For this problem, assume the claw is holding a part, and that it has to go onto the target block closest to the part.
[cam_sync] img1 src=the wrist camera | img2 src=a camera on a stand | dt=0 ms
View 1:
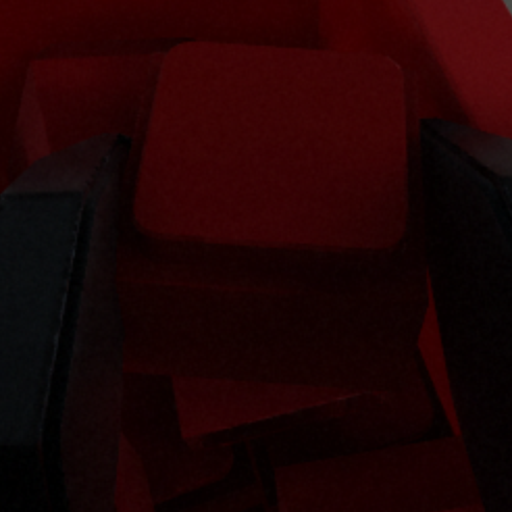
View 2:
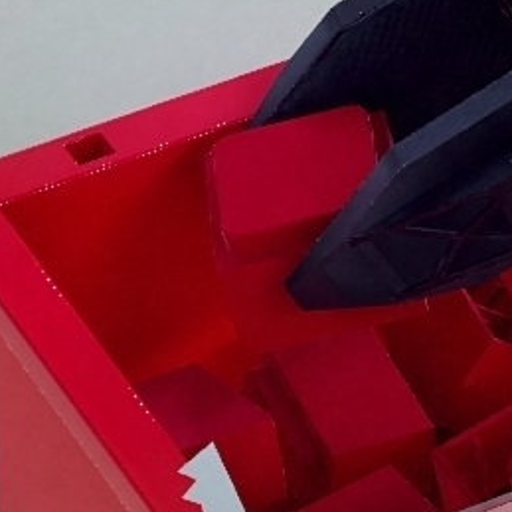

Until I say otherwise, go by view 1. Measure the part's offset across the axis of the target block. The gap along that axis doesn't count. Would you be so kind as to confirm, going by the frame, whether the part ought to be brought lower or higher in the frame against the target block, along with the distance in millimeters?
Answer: Lower, 3.7 mm
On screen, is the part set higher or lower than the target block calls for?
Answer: higher
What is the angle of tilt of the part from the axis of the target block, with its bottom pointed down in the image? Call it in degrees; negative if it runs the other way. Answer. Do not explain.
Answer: 14
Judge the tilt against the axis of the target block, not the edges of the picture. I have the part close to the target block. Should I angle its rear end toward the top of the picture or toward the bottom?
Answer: Bottom
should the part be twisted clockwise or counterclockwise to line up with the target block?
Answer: counterclockwise
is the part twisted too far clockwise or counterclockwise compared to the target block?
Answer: clockwise
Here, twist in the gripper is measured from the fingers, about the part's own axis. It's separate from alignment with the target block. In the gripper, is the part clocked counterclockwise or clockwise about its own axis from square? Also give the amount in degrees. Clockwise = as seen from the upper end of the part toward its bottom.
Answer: 8 deg clockwise
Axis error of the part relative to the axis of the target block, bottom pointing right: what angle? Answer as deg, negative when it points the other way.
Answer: -4
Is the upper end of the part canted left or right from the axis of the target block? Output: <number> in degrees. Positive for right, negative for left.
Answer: 4
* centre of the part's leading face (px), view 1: [270, 261]
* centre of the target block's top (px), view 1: [276, 343]
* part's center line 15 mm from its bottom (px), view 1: [274, 185]
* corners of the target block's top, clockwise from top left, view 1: [157, 305], [363, 255], [401, 383], [180, 439]
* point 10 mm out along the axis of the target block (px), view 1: [274, 324]
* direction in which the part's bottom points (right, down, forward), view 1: [-0.04, 0.68, 0.73]
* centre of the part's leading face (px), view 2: [327, 274]
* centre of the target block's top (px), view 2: [346, 382]
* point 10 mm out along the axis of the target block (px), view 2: [348, 338]
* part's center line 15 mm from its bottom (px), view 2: [306, 207]
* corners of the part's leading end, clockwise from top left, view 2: [229, 237], [408, 193], [428, 313], [244, 357]
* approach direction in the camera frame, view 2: [-0.01, 0.75, 0.67]
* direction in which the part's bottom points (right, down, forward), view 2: [0.24, 0.74, 0.63]
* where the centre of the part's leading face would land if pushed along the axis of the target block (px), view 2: [325, 384]
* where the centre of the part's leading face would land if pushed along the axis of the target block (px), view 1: [277, 317]
